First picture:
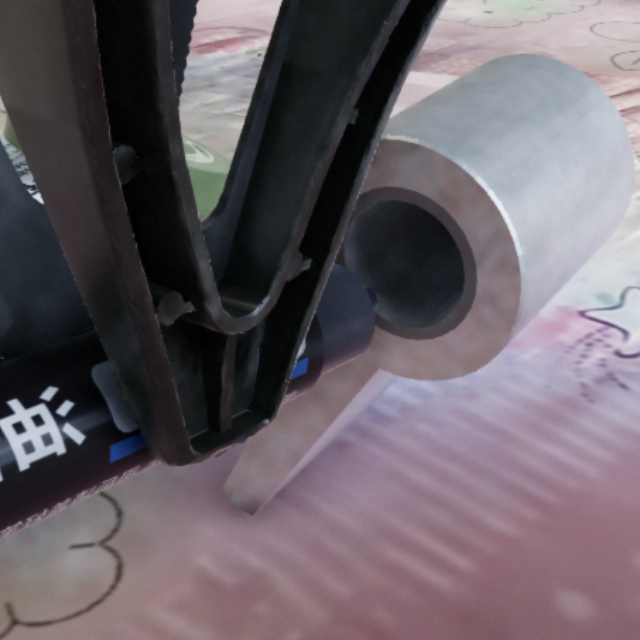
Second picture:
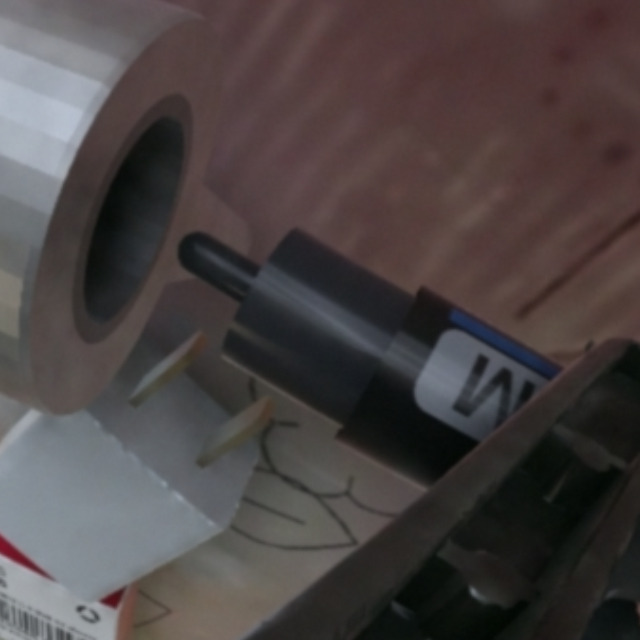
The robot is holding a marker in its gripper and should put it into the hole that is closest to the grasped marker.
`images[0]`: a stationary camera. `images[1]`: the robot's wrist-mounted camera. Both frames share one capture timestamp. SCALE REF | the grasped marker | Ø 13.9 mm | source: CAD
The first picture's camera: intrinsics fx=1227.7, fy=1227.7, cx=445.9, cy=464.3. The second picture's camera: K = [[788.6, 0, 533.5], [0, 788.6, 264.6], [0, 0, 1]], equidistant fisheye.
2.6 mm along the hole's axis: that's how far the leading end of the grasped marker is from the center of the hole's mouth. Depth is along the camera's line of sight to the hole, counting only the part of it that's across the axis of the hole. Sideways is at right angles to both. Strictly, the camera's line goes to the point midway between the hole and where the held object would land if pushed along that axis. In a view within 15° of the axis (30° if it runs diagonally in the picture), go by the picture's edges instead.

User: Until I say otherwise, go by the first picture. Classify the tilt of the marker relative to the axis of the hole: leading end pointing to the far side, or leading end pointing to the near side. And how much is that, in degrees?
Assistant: 1° to the near side

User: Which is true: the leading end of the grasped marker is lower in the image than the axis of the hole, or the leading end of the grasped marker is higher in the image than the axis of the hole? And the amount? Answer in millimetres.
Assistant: 0.6 mm lower

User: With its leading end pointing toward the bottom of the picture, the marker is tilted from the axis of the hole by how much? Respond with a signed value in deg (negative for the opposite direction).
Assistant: 10

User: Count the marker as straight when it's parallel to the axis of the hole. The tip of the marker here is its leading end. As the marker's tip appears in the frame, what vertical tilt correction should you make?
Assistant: Tip tilted up

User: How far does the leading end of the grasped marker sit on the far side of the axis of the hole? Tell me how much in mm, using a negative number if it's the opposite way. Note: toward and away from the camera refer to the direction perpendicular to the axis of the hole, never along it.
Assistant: 4.4

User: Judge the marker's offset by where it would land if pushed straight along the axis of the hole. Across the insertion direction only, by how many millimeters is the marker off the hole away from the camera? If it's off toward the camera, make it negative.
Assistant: +4.4 mm

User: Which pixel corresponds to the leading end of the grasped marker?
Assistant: [372, 296]

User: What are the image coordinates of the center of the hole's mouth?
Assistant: [403, 265]

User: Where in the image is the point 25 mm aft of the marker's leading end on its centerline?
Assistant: [231, 354]

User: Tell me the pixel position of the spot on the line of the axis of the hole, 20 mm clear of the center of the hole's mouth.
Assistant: [317, 333]

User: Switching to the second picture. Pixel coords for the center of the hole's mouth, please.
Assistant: [136, 220]

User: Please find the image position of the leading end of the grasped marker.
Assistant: [180, 241]

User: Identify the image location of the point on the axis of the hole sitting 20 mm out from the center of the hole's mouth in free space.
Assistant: [388, 317]

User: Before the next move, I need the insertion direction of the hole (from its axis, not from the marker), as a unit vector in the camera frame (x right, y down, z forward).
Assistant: [-0.92, -0.35, -0.17]

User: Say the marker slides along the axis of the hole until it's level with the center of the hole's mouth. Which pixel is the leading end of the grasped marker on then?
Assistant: [151, 230]

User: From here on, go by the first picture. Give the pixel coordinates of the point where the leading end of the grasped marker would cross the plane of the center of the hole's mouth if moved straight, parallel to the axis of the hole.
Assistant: [383, 287]

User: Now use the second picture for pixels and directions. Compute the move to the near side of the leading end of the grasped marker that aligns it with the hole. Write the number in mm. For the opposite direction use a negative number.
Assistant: 4.4
